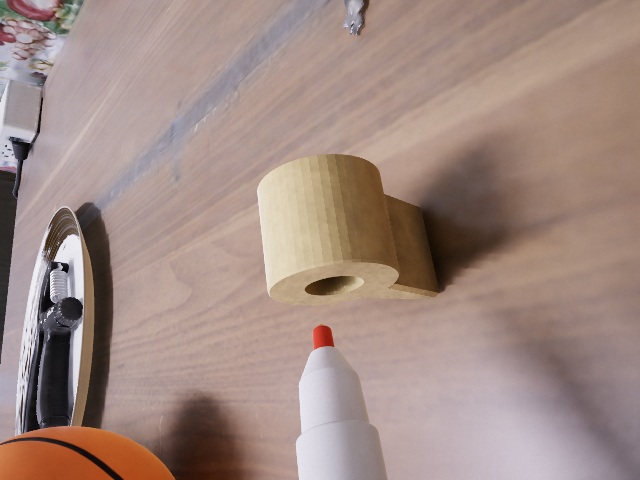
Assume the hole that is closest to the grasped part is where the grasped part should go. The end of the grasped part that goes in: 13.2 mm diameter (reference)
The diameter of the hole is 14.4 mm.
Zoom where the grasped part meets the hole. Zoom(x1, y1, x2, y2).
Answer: zoom(160, 210, 430, 480)
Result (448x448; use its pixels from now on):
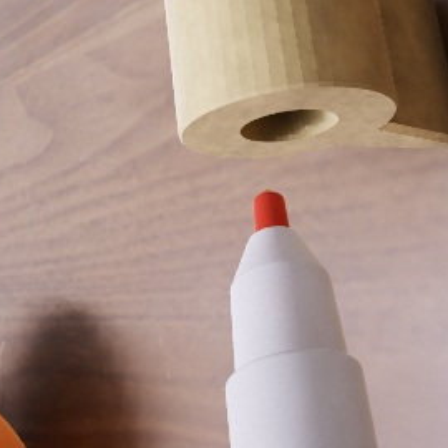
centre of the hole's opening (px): (289, 126)
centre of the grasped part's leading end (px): (266, 188)
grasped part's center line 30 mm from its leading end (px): (297, 402)
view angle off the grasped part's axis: 56 deg
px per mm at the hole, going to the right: 6.9
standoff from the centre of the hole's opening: 10 mm
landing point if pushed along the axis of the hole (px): (257, 122)
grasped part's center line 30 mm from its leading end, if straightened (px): (298, 420)
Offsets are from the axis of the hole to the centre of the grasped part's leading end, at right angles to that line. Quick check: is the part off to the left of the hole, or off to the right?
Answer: It's off to the left.
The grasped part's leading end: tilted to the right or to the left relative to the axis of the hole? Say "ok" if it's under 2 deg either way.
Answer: ok
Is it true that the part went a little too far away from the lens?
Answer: No
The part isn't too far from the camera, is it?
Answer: No, it isn't.
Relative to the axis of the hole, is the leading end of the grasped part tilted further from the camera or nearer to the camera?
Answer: further
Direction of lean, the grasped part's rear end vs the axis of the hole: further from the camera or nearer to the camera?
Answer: nearer
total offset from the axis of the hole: 6 mm
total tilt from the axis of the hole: 20 deg
